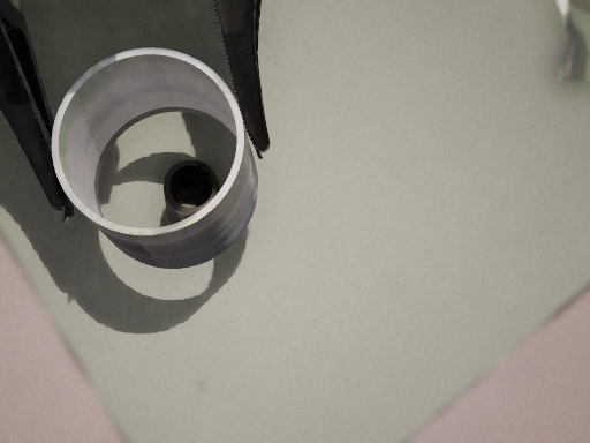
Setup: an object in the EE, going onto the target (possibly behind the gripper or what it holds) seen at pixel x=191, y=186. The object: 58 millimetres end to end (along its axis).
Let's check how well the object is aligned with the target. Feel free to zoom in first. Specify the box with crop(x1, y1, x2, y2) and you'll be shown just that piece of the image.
crop(40, 20, 300, 280)
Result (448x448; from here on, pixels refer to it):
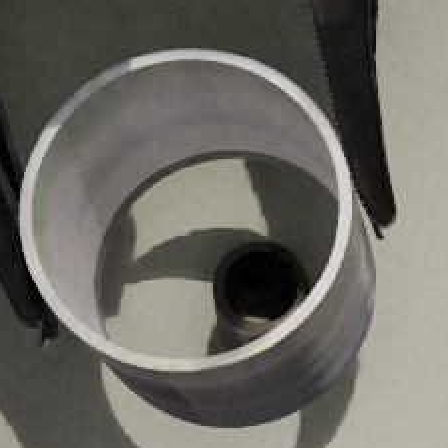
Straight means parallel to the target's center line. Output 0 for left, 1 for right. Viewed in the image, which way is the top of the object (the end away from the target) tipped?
0
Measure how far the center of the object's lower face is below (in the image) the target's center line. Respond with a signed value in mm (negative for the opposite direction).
1
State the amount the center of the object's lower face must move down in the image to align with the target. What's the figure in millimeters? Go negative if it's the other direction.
-1
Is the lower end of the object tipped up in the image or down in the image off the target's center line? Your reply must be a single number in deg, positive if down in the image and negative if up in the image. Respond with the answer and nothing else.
0
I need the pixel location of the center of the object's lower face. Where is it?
(232, 286)
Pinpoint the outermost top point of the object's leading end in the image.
(235, 148)
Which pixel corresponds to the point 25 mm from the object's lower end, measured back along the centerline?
(213, 255)
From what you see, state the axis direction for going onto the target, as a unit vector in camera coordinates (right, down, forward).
[-0.07, 0.19, 0.98]
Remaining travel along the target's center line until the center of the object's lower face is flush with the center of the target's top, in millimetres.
Can't tell exactly from nearly end-on: roughly 0 to 22 mm. A look from the side would help.
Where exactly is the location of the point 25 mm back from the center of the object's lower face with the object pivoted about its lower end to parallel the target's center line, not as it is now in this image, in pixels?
(230, 256)
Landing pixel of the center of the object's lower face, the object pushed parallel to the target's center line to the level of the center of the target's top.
(233, 290)
